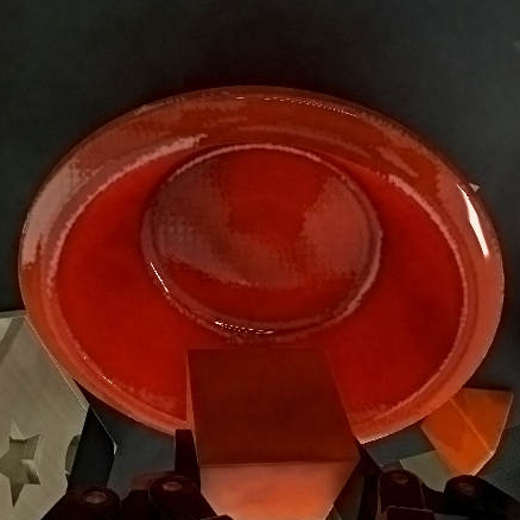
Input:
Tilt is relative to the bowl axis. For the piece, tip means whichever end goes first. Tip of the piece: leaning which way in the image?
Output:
Left
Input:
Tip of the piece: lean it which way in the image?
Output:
Right
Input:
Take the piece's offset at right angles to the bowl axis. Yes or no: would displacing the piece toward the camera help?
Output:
Yes
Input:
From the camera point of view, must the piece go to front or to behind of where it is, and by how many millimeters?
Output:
To front, 15.5 mm
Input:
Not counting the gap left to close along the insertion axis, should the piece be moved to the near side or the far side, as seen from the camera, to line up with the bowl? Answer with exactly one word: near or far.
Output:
near
